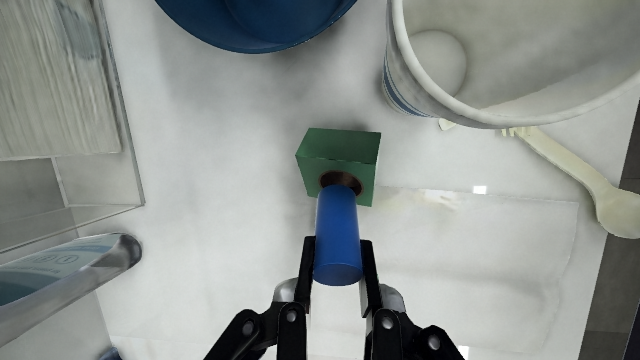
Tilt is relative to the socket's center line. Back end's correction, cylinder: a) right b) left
b

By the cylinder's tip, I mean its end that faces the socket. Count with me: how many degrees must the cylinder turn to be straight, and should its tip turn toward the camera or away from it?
12 degrees, toward the camera.

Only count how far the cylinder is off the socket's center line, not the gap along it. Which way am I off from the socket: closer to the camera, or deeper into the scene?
Deeper into the scene.

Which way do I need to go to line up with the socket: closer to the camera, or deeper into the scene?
Closer to the camera.

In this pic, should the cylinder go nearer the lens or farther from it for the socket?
Nearer
